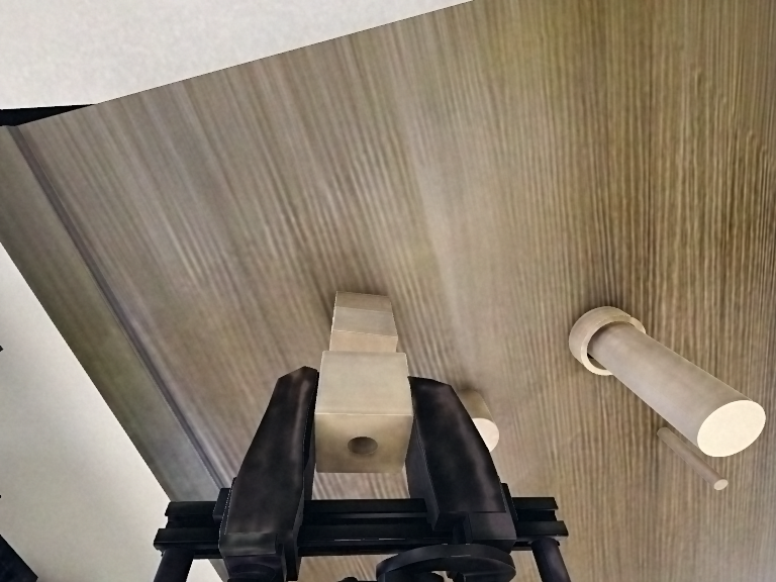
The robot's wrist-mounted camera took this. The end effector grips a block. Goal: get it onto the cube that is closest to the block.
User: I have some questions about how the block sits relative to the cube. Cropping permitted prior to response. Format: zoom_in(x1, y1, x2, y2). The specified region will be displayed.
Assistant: zoom_in(240, 240, 530, 530)
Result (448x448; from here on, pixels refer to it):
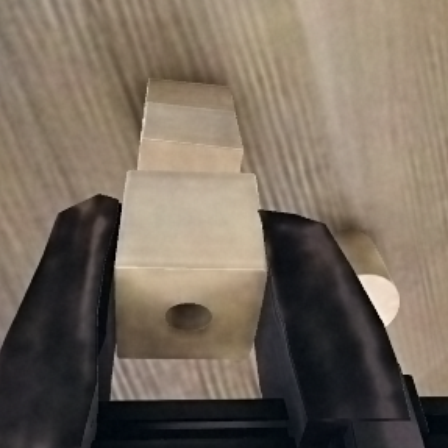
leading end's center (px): (187, 215)
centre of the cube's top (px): (186, 191)
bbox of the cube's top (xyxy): [130, 138, 244, 239]
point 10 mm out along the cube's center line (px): (186, 210)
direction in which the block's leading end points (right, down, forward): [-0.05, -0.56, 0.83]
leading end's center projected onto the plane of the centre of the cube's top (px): (186, 161)

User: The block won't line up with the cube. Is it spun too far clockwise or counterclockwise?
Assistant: It's spun 4° too far counterclockwise.

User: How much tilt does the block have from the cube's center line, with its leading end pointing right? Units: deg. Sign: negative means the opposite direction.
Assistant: 1

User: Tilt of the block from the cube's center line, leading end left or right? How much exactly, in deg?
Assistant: 1 degree right

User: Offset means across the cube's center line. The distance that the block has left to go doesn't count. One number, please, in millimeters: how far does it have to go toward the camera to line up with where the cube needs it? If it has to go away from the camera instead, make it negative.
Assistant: -10 mm

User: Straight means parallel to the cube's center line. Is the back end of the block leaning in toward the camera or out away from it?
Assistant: away

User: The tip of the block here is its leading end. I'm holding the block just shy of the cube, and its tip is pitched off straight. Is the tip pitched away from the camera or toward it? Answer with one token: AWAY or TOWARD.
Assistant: TOWARD
